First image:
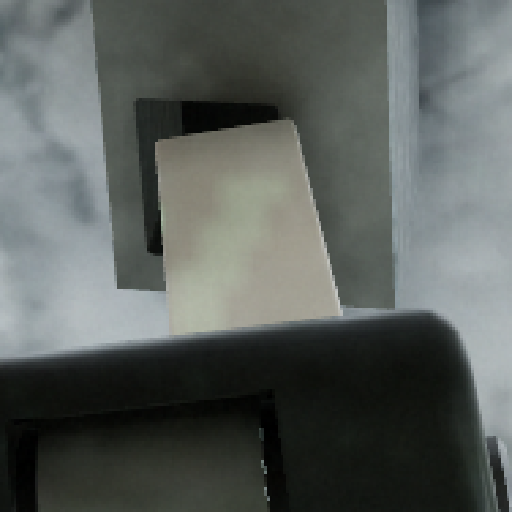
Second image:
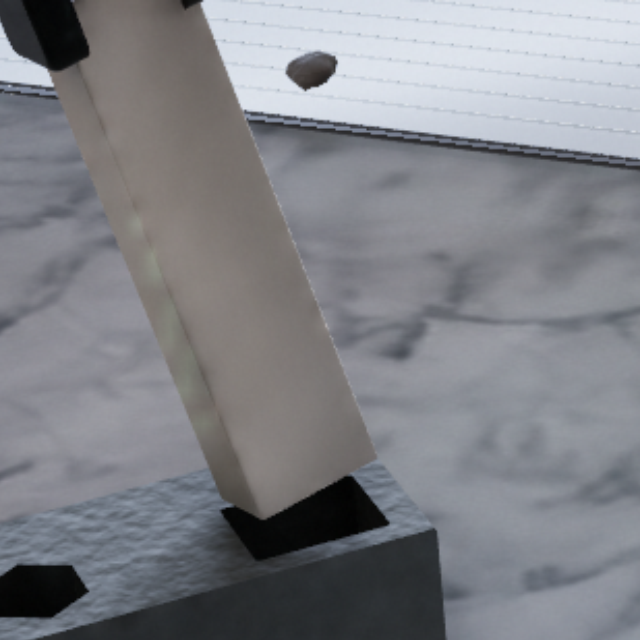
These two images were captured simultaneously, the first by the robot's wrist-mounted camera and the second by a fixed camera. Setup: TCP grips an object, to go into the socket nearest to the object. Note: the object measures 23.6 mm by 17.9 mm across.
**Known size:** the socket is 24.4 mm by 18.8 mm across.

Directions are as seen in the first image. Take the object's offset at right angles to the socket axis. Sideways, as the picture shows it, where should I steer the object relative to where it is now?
Further left
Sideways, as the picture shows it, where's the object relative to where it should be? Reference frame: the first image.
Too far right
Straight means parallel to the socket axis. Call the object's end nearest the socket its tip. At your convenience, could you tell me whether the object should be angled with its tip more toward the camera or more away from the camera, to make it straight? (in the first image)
Toward
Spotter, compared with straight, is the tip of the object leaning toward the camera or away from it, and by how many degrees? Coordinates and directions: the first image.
Away from the camera, 15°
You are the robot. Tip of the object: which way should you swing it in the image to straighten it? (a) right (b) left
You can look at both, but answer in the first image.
a
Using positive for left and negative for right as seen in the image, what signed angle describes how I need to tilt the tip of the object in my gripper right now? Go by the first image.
-9°
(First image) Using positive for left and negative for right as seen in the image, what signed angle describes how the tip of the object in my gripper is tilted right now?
9°
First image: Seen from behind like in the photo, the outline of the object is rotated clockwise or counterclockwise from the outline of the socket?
counterclockwise
